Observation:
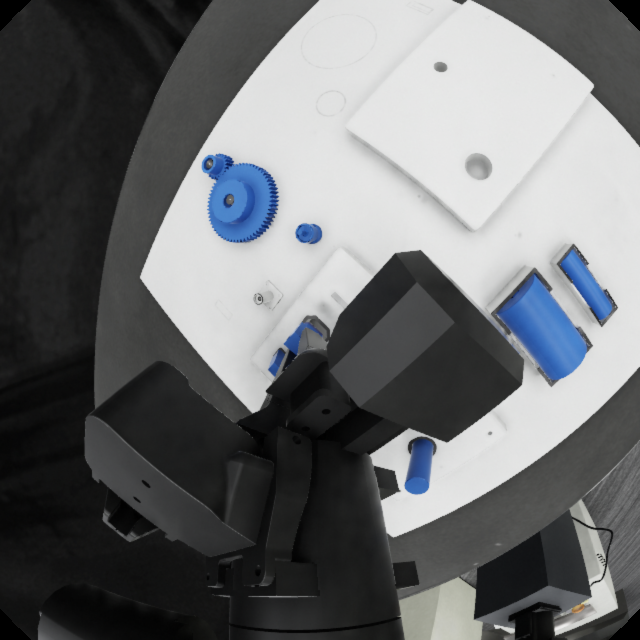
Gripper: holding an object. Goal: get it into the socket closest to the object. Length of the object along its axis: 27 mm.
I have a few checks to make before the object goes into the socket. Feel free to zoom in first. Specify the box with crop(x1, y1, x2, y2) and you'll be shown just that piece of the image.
crop(270, 280, 370, 380)
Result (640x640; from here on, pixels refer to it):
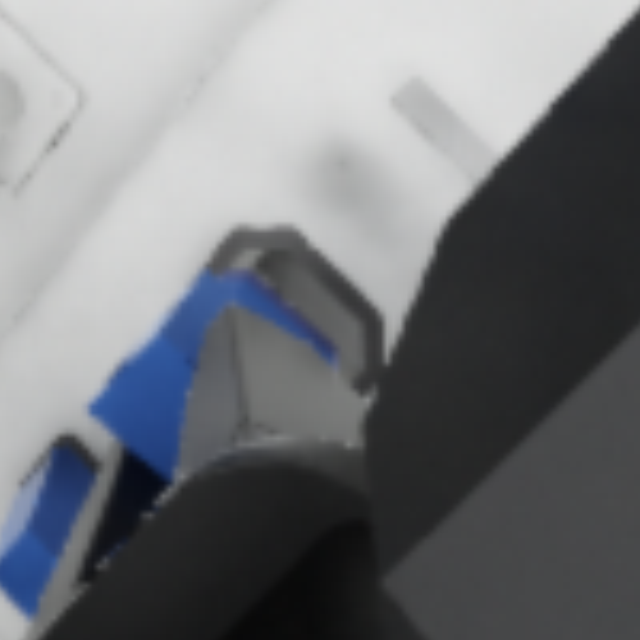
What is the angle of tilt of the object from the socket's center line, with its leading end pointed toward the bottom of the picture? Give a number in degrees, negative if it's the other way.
-8
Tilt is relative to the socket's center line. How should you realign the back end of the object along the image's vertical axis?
Tilt it up
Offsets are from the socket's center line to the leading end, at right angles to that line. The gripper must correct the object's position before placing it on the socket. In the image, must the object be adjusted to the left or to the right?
To the right
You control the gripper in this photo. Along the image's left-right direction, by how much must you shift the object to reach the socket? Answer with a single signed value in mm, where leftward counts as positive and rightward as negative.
-1.5 mm
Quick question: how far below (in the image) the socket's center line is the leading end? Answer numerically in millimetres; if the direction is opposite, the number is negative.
1.0
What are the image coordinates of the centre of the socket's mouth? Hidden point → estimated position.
x=296, y=317
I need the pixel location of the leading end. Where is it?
x=271, y=332
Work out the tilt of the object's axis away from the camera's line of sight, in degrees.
28 degrees
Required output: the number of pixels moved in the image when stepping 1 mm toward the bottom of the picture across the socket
8.8
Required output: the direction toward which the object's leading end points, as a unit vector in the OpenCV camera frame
[0.22, -0.36, 0.90]
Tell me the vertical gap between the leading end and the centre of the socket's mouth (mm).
3.5 mm
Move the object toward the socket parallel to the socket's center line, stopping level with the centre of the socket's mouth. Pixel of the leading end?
x=284, y=324
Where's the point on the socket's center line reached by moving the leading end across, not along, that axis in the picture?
x=284, y=325
